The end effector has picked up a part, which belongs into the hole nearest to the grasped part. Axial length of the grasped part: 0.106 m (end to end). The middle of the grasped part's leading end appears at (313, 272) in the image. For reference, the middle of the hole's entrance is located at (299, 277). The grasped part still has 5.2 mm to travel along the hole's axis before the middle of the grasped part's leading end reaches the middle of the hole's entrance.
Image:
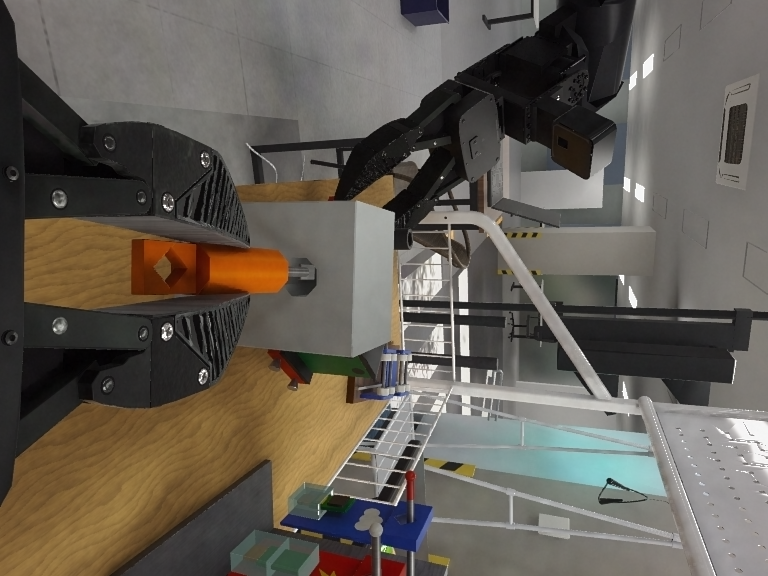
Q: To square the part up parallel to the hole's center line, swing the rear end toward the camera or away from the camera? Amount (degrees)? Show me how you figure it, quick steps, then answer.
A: Leading end at (313, 272)
50 mm back along its center line: (250, 270)
If it were straight, that would be at (257, 273)
The difference has a component of 7.0 px away from the camera
At about 2.0 px/mm, that's 7.0 / 2.0 = 3.5 mm
Its rear end leans asin(3.5 / 50) = 4° that way, so its leading end points toward the camera
Final answer: Toward, 4°

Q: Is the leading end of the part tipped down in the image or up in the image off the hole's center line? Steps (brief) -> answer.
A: Leading end at (313, 272)
50 mm back along its center line: (250, 270)
If it were straight, that would be at (257, 273)
The difference has a component of 3.5 px up in the image
At about 2.35 px/mm, that's 3.5 / 2.35 = 1.5 mm
Its rear end leans asin(1.5 / 50) = 2° that way, so its leading end points down in the image
Final answer: Down

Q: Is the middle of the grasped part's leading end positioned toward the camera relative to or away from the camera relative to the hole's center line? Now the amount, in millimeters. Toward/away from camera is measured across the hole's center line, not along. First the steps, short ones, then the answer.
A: Leading end at (313, 272), hole at (299, 277)
Gap along the axis ≈ 5.2 mm
Pushed straight in, it lands at (318, 272)
Its miss has a component of 19.5 px toward the camera
Scale that way ≈ 1.66 px/mm
Offset = 19.5 / 1.66 = 11.7 mm
Final answer: Toward, 11.7 mm

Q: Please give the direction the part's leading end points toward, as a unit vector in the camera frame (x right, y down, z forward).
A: [0.41, -0.01, 0.91]

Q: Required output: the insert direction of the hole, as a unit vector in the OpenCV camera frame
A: [0.34, -0.04, 0.94]

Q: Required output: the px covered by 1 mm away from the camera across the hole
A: 1.6

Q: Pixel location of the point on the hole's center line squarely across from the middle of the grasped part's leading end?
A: (294, 277)
